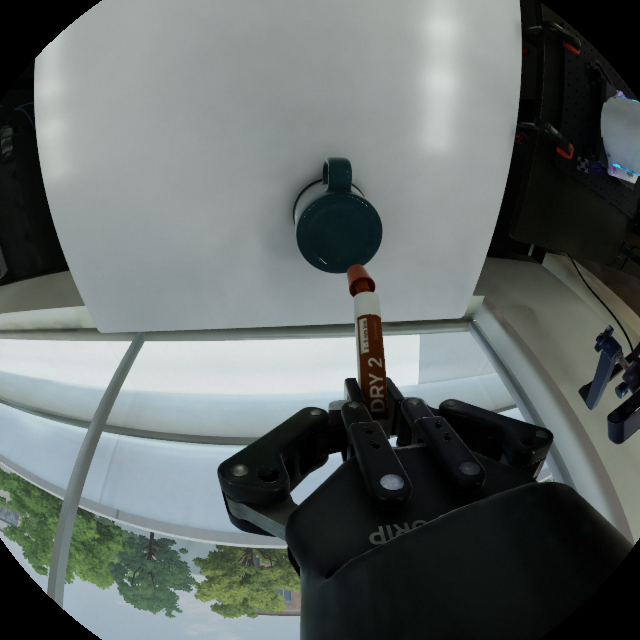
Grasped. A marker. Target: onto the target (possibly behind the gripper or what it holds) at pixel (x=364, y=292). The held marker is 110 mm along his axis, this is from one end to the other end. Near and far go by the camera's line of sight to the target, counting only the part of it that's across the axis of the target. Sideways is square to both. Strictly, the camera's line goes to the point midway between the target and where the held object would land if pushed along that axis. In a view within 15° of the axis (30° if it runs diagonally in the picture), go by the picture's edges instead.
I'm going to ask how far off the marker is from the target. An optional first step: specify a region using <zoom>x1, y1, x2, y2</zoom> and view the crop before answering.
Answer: <zoom>310, 250, 410, 350</zoom>
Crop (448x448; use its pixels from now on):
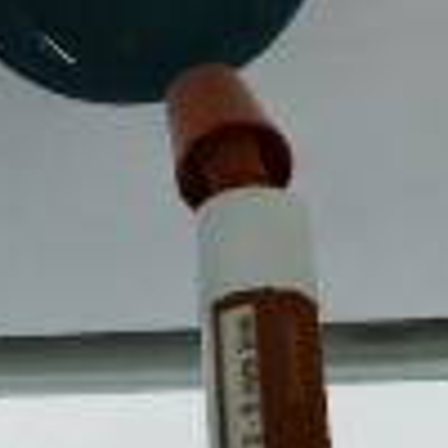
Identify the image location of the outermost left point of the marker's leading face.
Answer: [192, 226]
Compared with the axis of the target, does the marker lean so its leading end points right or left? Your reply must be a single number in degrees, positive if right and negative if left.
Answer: +13.5
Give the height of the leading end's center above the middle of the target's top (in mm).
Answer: 4.6
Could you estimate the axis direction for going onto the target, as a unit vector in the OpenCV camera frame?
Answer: [-0.08, -0.62, 0.78]
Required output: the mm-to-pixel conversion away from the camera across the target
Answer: 5.4
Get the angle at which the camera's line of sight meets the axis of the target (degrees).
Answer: 35.3
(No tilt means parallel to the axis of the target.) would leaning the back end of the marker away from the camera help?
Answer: no
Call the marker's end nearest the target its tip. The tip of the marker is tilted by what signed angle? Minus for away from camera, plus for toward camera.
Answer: +21.2°
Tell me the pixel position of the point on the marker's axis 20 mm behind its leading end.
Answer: [261, 336]
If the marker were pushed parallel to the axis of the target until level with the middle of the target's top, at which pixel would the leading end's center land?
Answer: [243, 199]
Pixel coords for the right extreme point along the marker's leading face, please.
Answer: [308, 205]
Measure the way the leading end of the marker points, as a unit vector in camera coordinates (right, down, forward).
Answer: [0.00, -0.89, 0.46]
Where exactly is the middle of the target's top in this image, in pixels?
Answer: [242, 191]
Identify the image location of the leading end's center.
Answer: [250, 216]
